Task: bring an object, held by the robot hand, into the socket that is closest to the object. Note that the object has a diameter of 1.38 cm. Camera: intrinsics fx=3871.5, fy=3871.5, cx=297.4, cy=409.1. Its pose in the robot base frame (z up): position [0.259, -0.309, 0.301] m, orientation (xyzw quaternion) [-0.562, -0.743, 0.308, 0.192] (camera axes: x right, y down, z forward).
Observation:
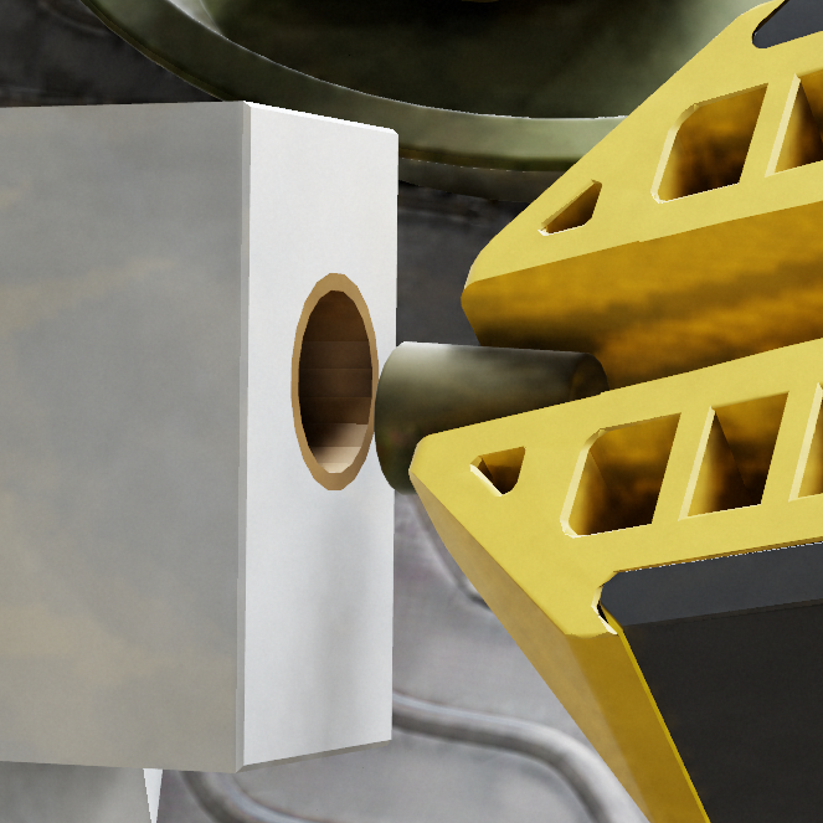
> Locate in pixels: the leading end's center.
[402, 418]

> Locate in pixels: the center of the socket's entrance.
[336, 381]

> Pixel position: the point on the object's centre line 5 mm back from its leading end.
[453, 419]

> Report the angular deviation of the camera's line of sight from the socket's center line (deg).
66°

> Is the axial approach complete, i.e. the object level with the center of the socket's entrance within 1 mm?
no

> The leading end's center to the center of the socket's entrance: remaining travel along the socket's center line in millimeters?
4 mm

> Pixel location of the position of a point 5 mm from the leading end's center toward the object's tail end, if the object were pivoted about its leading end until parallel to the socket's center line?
[454, 418]

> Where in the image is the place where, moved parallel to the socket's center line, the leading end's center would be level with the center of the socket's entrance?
[360, 417]

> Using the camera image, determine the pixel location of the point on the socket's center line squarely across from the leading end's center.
[378, 382]

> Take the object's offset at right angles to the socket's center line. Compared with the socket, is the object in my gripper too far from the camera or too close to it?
It's too far from the camera.

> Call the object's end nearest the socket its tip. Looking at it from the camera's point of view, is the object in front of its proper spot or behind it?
behind

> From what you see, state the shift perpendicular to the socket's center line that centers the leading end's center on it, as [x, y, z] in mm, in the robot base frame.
[1.5, -1.5, 6.0]

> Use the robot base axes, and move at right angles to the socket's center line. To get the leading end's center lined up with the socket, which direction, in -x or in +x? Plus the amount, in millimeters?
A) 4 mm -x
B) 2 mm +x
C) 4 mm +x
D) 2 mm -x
B

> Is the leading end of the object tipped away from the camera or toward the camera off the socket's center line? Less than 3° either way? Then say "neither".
neither

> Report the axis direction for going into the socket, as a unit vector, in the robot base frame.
[0.00, -0.97, -0.24]

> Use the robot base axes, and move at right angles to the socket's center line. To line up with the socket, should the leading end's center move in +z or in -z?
+z

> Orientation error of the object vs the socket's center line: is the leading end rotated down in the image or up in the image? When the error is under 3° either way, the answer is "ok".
ok

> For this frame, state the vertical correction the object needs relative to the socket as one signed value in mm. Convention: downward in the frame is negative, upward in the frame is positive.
+3 mm
